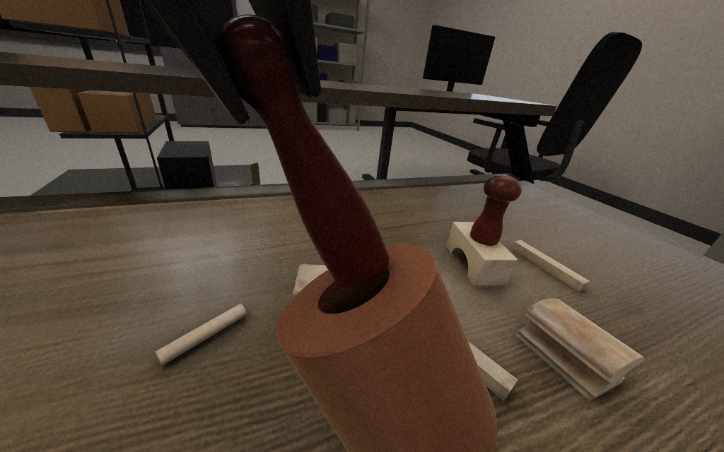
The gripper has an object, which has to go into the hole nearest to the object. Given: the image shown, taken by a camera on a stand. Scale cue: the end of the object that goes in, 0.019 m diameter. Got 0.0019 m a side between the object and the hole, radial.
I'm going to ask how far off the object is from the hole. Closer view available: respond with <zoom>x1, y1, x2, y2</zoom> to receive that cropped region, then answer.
<zoom>170, 70, 510, 410</zoom>
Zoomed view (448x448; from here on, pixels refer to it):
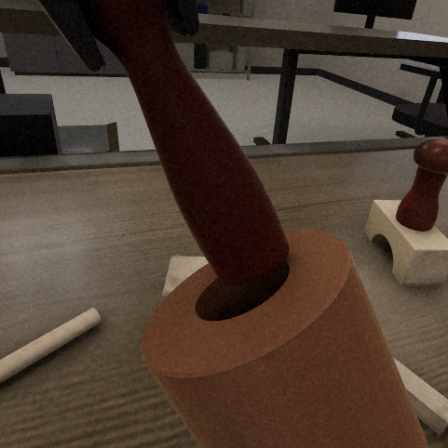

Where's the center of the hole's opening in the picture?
x=241, y=285

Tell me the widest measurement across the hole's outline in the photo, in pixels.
104

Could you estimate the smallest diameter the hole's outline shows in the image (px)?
45

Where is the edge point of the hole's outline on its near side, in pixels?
x=251, y=309

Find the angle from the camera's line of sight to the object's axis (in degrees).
67

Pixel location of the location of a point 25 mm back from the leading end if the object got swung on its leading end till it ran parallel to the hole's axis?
x=207, y=166

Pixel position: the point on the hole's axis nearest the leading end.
x=239, y=280

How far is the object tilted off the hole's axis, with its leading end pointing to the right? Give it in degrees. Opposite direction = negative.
0

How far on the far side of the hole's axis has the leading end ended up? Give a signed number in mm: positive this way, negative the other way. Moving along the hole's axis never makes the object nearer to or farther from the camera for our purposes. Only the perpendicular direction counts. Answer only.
+3.9

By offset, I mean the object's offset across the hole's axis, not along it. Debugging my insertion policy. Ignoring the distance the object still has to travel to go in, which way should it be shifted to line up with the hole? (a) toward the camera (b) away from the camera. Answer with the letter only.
a
